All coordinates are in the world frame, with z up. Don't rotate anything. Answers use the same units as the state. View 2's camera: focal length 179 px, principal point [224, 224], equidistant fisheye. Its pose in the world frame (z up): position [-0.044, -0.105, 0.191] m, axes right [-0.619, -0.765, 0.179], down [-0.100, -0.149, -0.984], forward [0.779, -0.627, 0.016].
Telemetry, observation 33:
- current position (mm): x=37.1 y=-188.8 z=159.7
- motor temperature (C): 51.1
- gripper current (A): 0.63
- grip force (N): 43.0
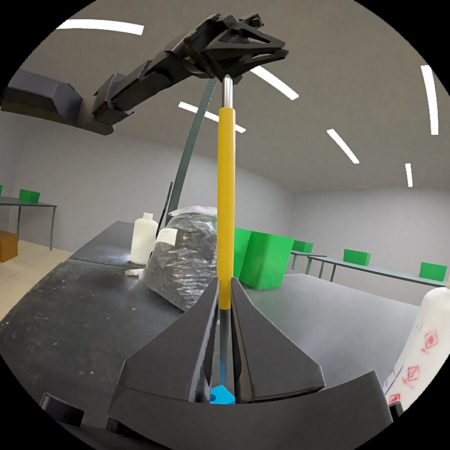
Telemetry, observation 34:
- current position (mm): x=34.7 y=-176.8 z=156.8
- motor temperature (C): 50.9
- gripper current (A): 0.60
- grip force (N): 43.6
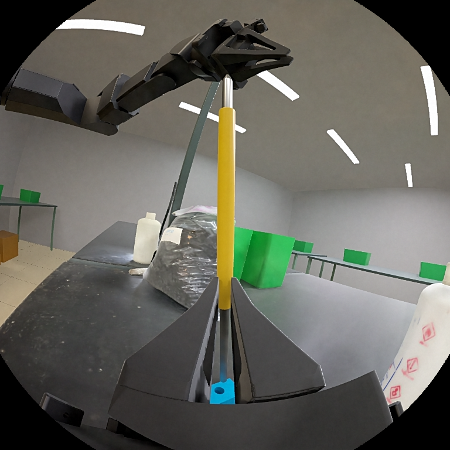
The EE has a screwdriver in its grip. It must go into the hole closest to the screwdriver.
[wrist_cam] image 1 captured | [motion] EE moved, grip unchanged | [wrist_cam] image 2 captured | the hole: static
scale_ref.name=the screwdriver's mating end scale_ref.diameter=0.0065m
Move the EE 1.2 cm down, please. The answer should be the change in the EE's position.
x=0.0 y=0.0 z=-12.0
